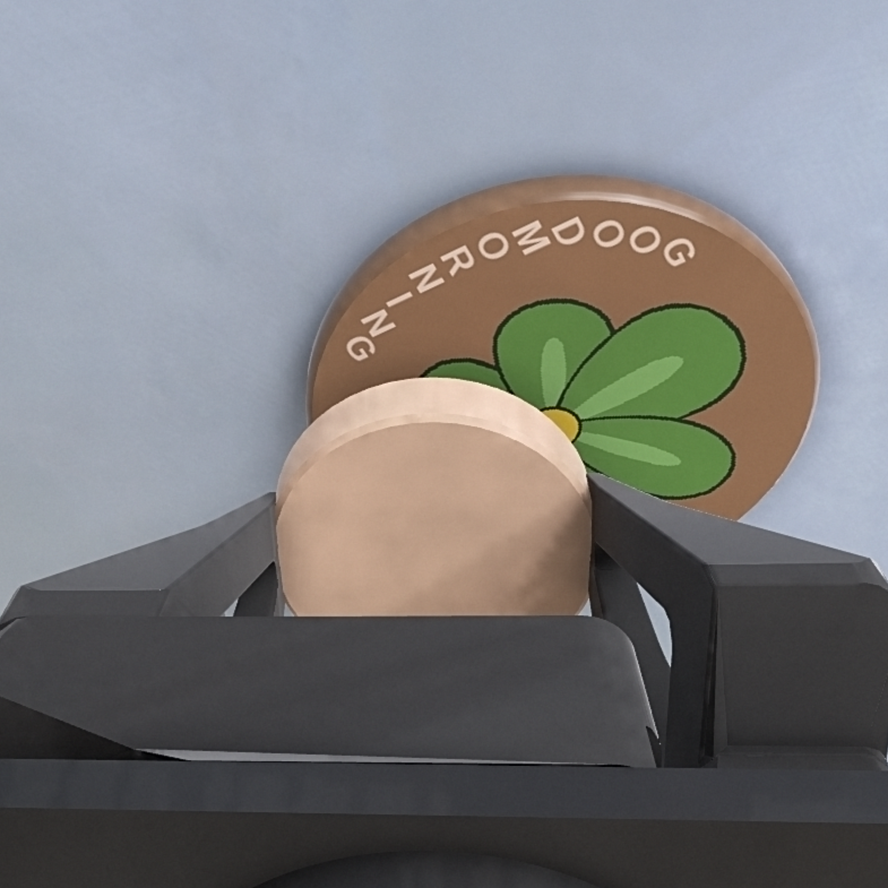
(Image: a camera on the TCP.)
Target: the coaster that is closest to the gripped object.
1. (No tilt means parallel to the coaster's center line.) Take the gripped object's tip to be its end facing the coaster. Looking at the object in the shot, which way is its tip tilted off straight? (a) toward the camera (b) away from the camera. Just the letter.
b
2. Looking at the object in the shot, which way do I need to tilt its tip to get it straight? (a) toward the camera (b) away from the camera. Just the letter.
a
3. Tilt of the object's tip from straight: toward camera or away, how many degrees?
Away, 8°
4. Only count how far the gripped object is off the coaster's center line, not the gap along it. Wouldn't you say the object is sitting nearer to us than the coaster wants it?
No
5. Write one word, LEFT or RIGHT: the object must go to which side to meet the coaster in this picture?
RIGHT
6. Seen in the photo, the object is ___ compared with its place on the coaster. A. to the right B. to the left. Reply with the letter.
B
